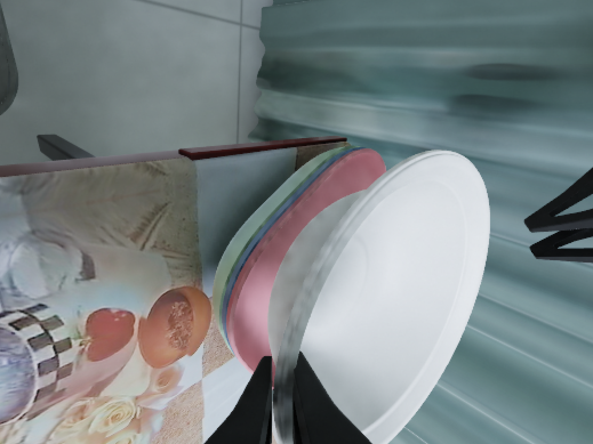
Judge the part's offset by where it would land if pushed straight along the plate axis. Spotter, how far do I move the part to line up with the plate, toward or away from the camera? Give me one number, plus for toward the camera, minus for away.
-31.8 mm

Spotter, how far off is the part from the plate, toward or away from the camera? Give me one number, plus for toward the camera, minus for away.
+31.8 mm

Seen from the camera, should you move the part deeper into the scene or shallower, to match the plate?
Deeper

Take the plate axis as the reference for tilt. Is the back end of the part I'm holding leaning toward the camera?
Yes.
